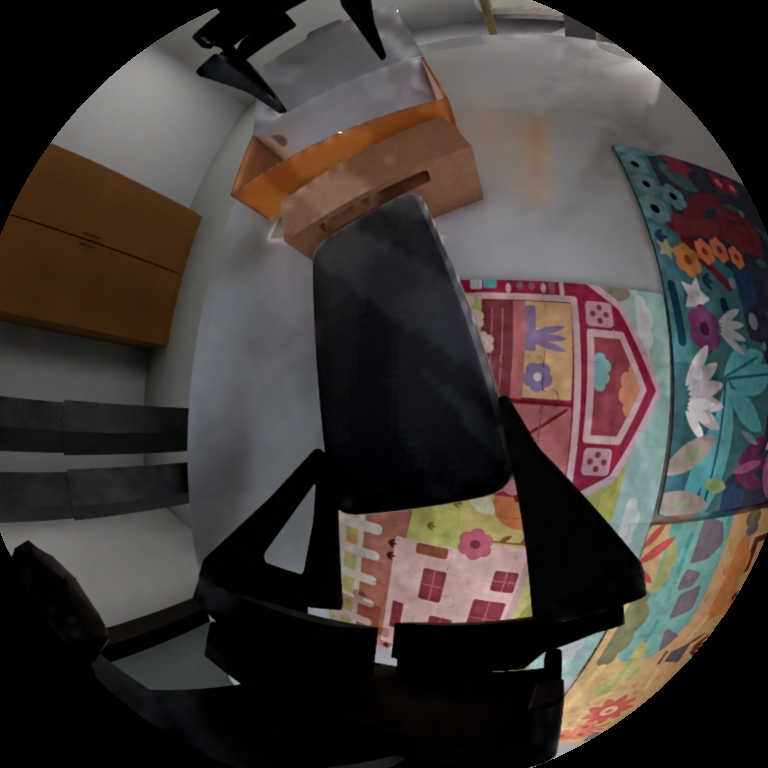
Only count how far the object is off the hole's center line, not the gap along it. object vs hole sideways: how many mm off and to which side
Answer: 10.8 mm, left
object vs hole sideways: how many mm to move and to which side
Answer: 10.8 mm, right
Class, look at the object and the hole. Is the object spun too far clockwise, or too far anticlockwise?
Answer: anticlockwise
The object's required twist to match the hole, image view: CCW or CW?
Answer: CW
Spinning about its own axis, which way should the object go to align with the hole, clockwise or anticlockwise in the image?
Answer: It should go clockwise.
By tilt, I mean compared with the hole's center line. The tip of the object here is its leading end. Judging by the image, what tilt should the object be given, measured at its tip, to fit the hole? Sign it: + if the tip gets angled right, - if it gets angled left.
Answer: -4°
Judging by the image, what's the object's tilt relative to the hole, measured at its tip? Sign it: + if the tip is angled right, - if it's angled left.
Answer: 4°
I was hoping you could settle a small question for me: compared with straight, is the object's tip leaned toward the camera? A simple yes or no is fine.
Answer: No
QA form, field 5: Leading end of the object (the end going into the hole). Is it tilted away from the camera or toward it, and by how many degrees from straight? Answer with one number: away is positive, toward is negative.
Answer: 9°
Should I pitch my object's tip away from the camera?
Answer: No.
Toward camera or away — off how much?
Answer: 4.5 mm away from the camera.
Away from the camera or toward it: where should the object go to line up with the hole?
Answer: Toward it
